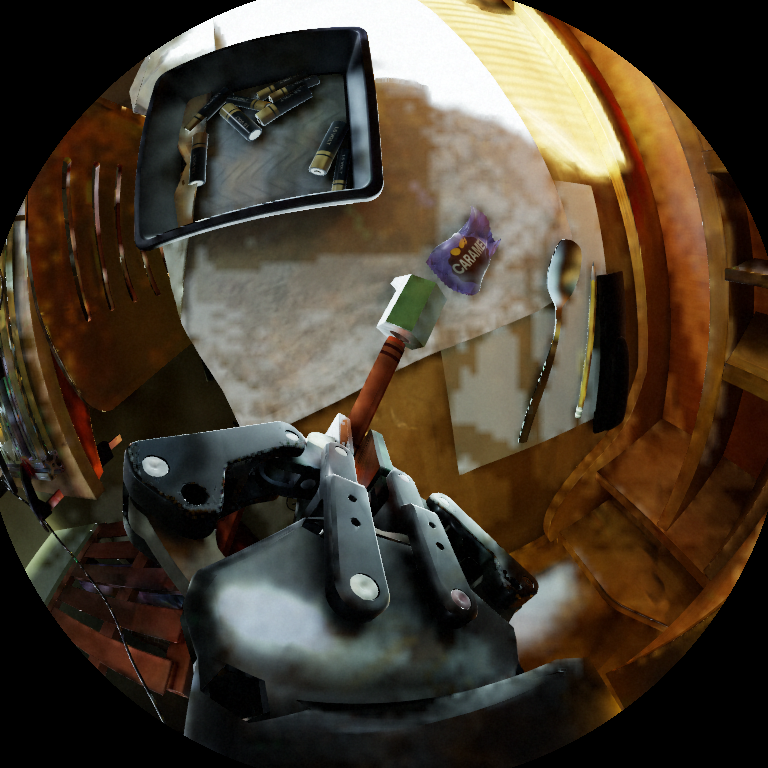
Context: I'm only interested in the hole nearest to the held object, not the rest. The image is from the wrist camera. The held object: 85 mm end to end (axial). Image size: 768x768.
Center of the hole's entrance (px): x=399, y=336
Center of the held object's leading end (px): x=397, y=340
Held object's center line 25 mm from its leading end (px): x=378, y=379
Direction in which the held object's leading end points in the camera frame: [0.42, -0.88, 0.22]
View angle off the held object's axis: 68.0°
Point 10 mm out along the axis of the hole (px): x=392, y=351
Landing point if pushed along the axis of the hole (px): x=399, y=337

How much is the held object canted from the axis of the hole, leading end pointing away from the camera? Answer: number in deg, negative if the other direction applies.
3.5

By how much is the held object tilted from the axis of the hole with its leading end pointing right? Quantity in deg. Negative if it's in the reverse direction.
-1.3
